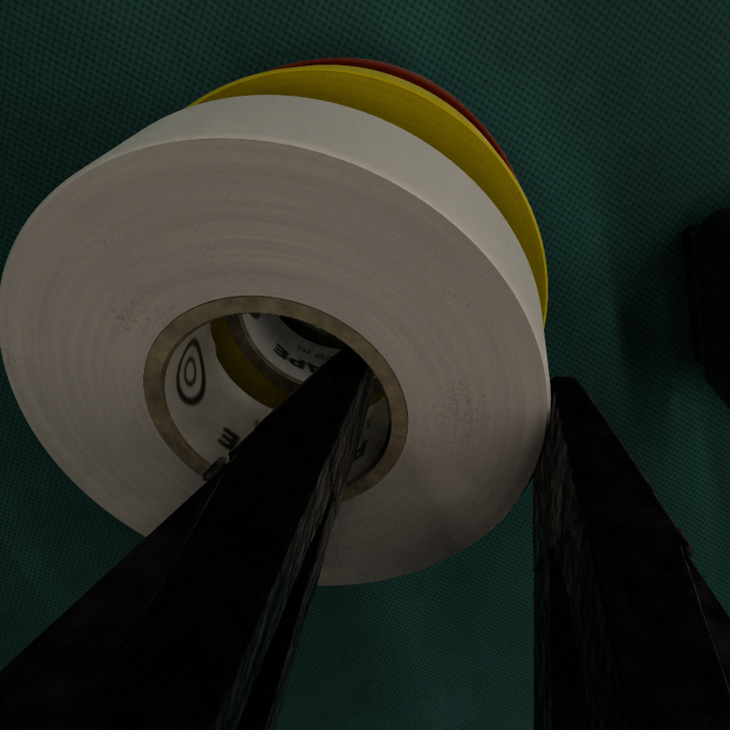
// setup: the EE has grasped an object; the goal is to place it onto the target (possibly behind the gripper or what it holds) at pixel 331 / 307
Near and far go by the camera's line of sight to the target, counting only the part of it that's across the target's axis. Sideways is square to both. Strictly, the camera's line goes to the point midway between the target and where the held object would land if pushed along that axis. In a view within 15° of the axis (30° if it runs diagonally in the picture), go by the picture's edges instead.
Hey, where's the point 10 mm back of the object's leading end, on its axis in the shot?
[291, 377]
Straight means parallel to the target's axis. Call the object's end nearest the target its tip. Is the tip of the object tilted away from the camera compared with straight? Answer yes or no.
no
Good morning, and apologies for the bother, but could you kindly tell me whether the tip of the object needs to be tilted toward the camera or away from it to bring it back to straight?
Away
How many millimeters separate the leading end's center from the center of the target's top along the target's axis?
9.9 mm
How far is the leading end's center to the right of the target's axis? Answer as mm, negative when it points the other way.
-1.9
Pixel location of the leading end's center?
[306, 342]
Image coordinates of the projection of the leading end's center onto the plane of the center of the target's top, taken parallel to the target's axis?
[314, 321]
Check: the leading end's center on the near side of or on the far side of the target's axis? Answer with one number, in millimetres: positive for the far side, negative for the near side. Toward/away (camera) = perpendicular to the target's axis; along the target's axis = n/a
+3.6
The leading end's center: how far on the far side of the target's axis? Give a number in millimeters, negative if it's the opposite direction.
+3.6
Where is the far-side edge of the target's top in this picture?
[268, 479]
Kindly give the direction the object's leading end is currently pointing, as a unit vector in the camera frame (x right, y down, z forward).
[0.06, -0.58, 0.81]
